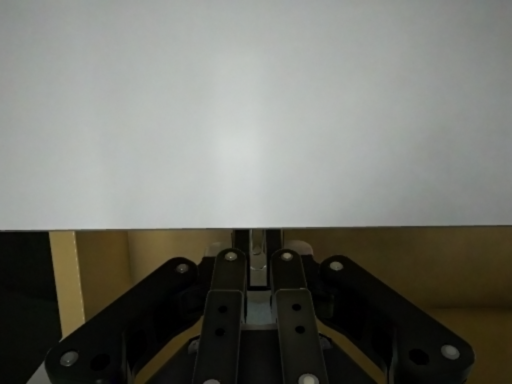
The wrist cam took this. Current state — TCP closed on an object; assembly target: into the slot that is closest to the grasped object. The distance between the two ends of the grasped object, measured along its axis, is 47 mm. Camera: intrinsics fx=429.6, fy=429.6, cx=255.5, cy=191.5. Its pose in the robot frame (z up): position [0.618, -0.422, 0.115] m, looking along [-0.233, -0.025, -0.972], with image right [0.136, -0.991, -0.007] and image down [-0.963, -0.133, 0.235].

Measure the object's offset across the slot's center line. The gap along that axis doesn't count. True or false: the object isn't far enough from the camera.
True
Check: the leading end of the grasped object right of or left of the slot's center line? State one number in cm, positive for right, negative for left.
-0.03
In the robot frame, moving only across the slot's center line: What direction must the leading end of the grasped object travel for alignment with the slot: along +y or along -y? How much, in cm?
0.03 cm -y
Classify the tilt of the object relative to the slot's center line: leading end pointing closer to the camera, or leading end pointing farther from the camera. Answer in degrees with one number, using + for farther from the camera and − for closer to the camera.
9
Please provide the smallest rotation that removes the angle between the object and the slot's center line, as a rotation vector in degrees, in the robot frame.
[-1, 9, 0]
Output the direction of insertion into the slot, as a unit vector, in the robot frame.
[-0.99, -0.13, 0.00]
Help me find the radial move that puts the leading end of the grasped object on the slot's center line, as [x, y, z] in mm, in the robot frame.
[0.0, -0.3, -2.7]
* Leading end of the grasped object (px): (257, 271)
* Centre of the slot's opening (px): (258, 288)
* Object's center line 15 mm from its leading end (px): (258, 245)
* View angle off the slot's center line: 64°
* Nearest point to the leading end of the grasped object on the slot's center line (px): (258, 268)
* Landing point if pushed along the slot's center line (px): (257, 290)
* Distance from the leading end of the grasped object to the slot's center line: 0.27 cm
